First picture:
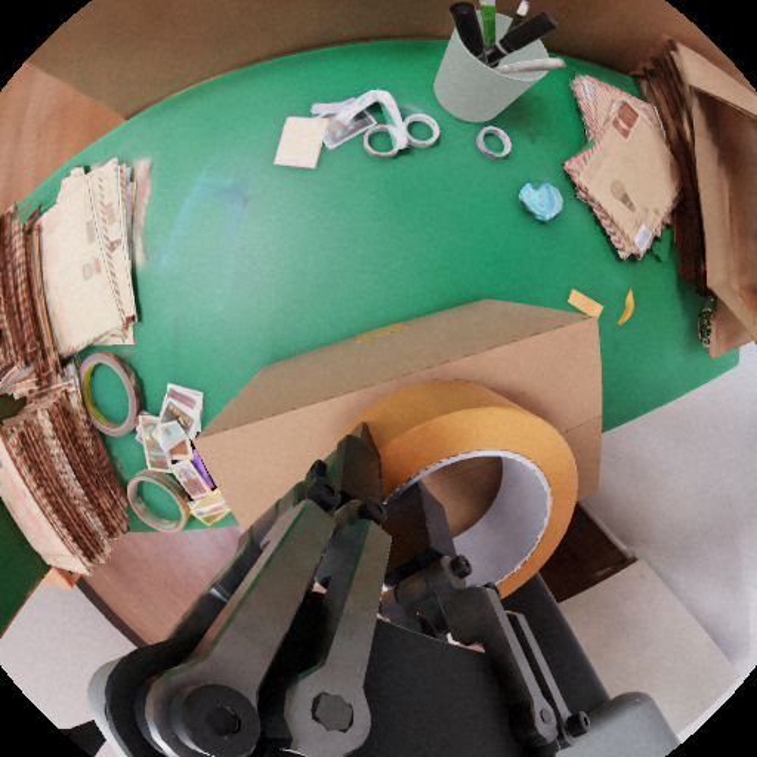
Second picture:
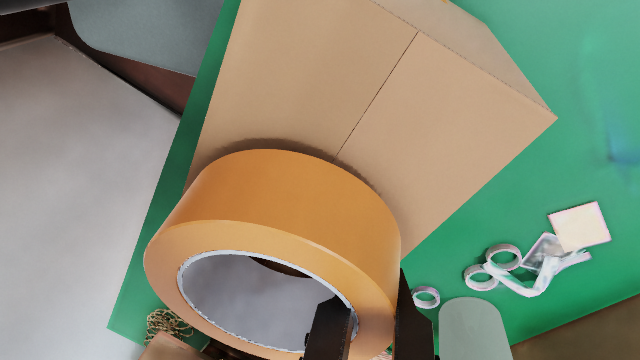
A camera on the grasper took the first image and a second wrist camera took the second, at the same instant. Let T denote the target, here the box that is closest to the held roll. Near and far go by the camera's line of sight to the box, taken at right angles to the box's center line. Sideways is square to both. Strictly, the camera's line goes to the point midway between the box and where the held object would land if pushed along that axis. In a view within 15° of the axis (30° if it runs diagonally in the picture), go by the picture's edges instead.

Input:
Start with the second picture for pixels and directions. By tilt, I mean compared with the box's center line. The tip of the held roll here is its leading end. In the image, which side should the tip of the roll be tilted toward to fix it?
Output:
Right

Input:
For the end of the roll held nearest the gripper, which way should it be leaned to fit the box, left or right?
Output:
left

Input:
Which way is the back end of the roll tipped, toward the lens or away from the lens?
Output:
Away from the lens

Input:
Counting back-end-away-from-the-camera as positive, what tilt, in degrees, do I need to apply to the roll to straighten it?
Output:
-5 degrees

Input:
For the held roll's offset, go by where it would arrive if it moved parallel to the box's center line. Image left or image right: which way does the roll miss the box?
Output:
Image right

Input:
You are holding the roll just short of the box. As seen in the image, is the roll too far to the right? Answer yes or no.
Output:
Yes

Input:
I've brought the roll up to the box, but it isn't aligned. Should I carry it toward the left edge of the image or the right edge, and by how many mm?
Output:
The left edge, 2 mm
